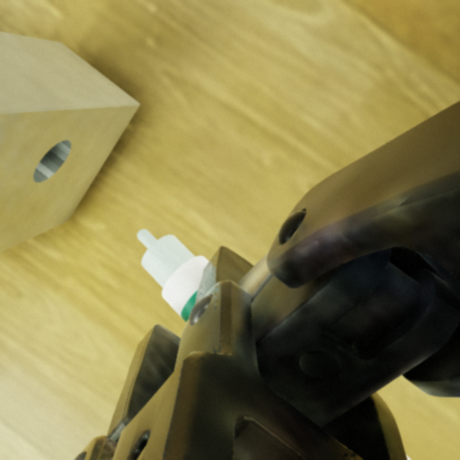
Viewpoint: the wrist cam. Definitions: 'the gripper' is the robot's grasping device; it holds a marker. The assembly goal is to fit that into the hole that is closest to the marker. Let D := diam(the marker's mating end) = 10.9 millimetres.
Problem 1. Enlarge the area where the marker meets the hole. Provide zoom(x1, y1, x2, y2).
zoom(0, 60, 270, 330)
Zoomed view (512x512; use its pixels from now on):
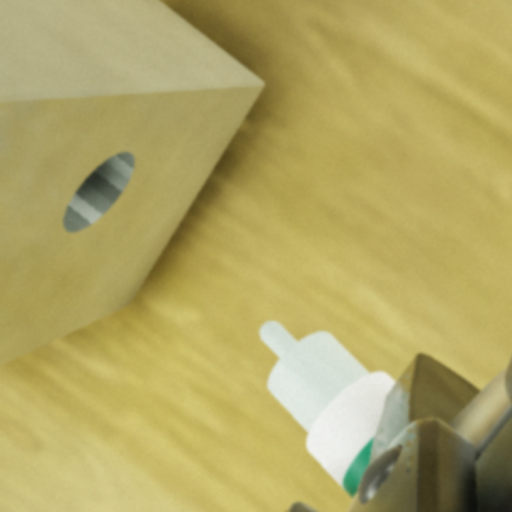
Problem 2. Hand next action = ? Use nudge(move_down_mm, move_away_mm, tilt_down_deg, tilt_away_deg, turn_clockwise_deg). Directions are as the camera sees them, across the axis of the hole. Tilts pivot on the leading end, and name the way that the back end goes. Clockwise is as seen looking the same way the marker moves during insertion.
nudge(-0.4, -2.2, -7, 20, 0)
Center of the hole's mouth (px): (100, 192)
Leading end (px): (264, 325)
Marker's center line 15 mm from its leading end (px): (335, 398)
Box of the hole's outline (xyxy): [63, 151, 134, 232]
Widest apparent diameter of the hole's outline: 100 px
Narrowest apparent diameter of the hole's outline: 37 px
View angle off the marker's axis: 62°
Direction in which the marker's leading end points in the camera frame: [-0.68, -0.64, 0.35]
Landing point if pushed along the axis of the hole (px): (102, 198)
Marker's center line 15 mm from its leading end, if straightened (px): (350, 392)
